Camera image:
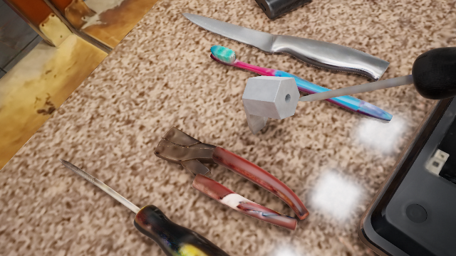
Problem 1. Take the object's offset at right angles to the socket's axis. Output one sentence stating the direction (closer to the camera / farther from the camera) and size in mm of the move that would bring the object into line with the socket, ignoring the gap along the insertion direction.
Move it 7.3 mm closer to the camera.
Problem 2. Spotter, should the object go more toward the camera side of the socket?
Yes
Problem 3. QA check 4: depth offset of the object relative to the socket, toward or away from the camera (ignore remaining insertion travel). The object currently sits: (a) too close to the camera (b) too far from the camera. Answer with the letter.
b
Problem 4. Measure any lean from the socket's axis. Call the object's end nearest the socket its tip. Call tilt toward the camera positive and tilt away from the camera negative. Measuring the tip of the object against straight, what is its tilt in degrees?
-7.3°
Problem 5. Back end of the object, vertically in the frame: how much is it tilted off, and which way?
13.9°, up
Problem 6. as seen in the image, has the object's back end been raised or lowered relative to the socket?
it's been raised.
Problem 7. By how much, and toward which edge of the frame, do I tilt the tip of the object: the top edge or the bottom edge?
13.9° toward the top edge
